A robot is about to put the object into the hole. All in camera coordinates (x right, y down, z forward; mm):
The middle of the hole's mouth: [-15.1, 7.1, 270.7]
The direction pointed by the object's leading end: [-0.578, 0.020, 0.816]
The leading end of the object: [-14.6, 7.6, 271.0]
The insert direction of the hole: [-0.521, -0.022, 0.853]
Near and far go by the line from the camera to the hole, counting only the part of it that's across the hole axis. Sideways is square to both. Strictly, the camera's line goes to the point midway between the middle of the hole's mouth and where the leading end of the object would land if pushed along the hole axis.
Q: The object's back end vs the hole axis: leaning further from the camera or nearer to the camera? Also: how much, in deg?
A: Further, 3.6°

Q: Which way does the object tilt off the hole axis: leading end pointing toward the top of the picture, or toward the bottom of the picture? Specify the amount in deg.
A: Down, 2.7°

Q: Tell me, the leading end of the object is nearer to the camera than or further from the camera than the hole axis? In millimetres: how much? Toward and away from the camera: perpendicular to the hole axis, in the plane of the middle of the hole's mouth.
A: Further, 0.6 mm
